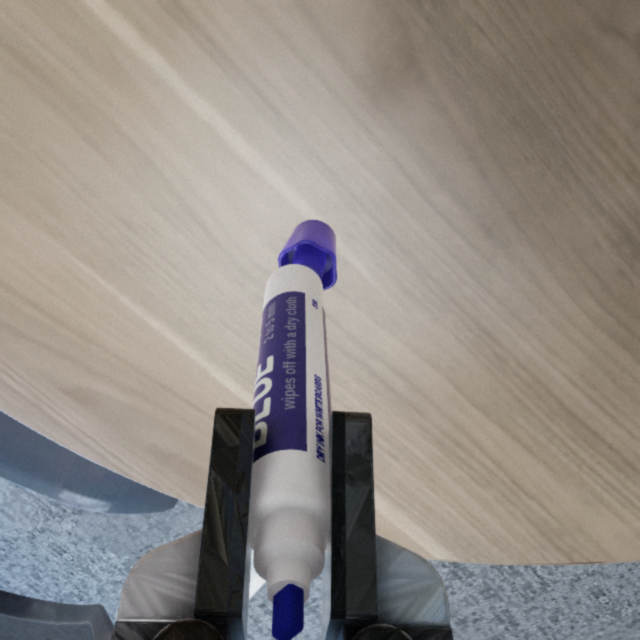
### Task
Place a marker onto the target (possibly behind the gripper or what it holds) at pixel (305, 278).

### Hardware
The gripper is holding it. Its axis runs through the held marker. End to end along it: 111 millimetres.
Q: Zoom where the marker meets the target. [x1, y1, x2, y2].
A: [250, 240, 360, 350]
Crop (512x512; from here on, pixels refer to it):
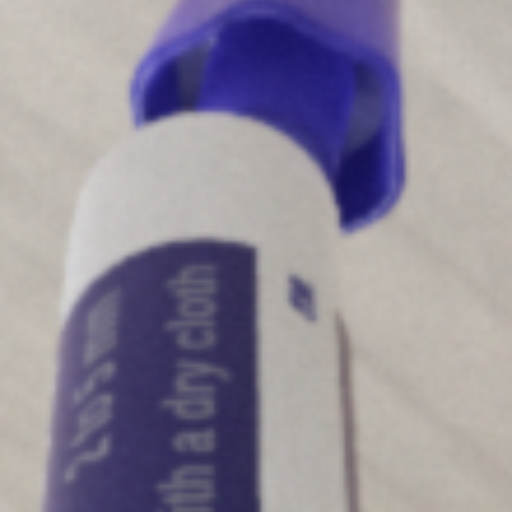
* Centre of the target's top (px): (259, 177)
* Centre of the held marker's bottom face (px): (207, 230)
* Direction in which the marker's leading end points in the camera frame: [-0.02, -0.51, 0.86]
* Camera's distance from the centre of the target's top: 20.0 cm
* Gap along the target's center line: 7.4 mm
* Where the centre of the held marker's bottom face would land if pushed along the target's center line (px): (219, 178)
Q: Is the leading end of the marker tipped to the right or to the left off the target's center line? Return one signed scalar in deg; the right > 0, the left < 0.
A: -6
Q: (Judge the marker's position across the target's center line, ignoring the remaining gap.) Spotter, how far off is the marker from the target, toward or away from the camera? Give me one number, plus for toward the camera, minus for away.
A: -0.8 mm
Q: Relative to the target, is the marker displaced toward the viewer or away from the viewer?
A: Away from the viewer
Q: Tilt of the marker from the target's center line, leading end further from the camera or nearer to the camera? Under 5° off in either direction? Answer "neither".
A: neither
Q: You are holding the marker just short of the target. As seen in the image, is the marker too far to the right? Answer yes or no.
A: No
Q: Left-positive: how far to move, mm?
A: -2.5 mm
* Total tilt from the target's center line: 6°
